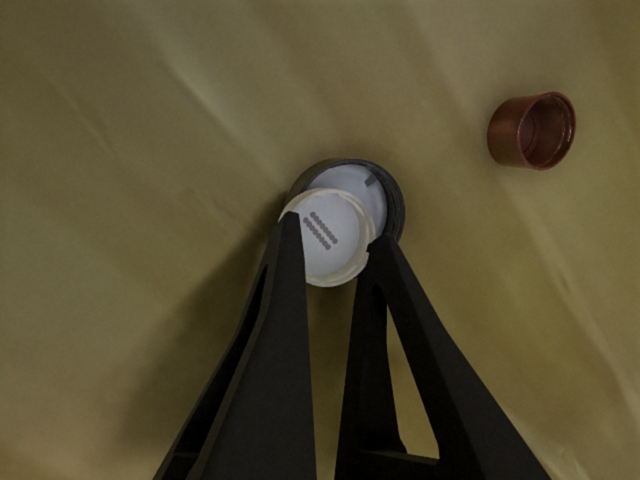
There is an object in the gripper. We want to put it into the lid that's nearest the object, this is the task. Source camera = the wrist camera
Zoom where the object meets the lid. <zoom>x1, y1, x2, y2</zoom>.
<zoom>150, 70, 450, 370</zoom>
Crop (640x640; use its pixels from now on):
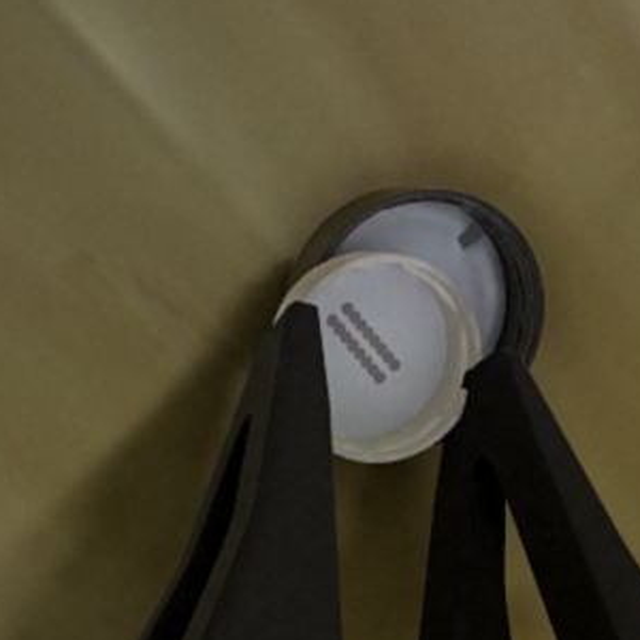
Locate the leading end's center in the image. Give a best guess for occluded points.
(362, 348)
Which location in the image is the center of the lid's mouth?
(429, 323)
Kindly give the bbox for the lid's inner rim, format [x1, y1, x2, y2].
[308, 196, 539, 440]
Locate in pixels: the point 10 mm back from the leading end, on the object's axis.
(384, 359)
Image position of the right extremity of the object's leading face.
(450, 341)
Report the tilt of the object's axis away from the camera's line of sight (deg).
20.7
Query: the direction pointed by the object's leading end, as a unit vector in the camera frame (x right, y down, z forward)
[-0.32, -0.18, 0.93]
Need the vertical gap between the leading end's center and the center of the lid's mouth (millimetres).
4
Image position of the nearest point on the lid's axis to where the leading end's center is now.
(438, 328)
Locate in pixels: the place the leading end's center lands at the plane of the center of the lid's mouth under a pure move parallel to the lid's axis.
(355, 343)
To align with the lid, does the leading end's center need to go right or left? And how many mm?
13 mm right
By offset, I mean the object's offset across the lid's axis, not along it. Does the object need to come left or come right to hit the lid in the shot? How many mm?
Right, 13 mm
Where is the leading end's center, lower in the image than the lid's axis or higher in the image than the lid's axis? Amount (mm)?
2 mm lower
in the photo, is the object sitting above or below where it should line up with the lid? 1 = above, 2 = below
2
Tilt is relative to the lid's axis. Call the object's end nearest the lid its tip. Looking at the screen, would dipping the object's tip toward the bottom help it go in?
No
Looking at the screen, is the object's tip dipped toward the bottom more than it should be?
Yes
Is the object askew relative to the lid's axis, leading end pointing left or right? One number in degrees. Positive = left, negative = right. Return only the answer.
0.1
